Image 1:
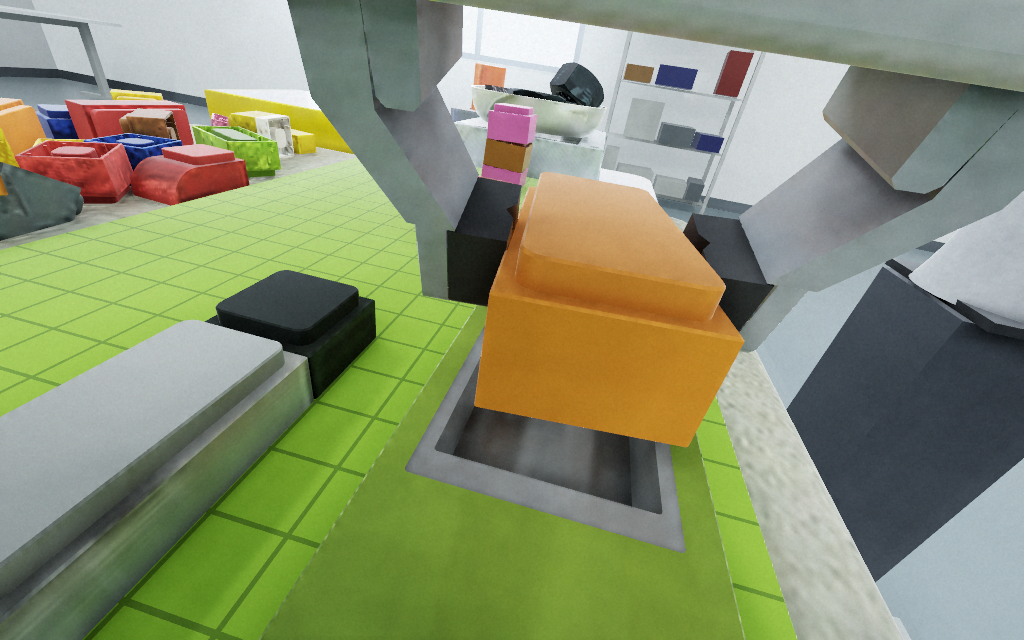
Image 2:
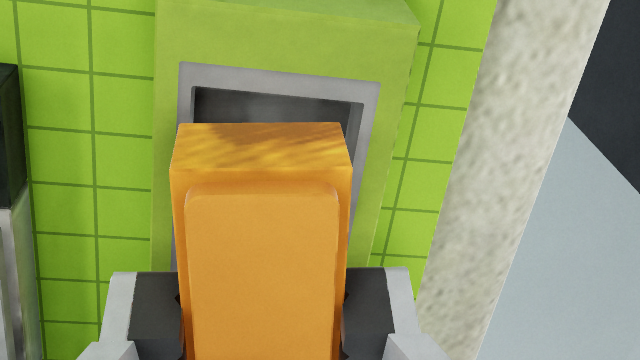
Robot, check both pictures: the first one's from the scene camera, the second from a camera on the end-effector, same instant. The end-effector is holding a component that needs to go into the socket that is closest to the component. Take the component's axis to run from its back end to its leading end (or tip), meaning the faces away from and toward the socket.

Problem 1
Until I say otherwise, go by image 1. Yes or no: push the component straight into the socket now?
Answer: No. Twist the component 6.2 degrees clockwise, as seen from its back end. Then push it straight in.

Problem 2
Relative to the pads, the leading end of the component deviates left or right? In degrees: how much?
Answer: left, 0.8 degrees
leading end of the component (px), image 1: (575, 320)
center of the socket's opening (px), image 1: (567, 357)
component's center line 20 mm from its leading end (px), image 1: (599, 230)
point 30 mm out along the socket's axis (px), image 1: (600, 229)
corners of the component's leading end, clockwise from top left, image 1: (517, 254), (627, 274), (688, 449), (473, 407)
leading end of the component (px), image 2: (261, 253)
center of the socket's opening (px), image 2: (263, 229)
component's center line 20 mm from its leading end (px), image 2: (263, 314)
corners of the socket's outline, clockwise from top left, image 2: (191, 85), (364, 103), (318, 341), (178, 334)
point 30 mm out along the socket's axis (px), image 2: (264, 317)
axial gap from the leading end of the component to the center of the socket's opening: 10 mm
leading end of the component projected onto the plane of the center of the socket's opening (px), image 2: (261, 228)
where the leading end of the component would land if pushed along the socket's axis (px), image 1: (565, 356)

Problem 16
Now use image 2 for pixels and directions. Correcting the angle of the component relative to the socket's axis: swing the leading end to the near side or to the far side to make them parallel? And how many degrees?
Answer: near side, 0.8 degrees
